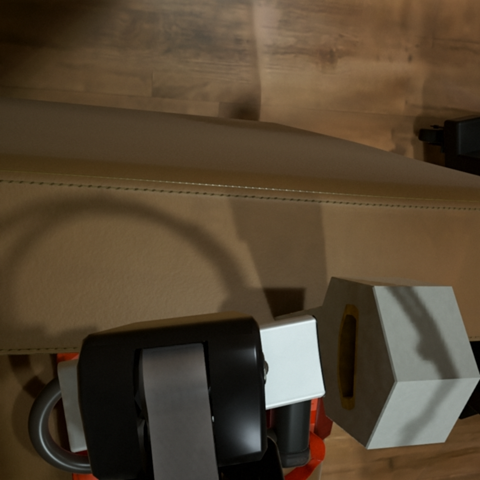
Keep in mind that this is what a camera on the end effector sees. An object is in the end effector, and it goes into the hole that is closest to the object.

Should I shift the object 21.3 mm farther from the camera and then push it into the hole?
No. Swing the object's tail end 9° up in the image and 7° closer to the camera, pivoting on its leading end. Then make that move, and push it straight in.
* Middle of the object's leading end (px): (318, 354)
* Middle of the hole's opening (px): (346, 356)
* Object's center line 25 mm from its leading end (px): (253, 368)
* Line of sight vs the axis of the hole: 63°
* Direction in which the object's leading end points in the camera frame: [0.97, -0.15, 0.20]
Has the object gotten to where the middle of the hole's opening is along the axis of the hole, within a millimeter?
No
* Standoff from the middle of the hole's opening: 22.4 mm
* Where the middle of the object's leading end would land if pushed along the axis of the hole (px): (373, 352)
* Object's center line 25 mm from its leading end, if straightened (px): (254, 357)
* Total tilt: 12°
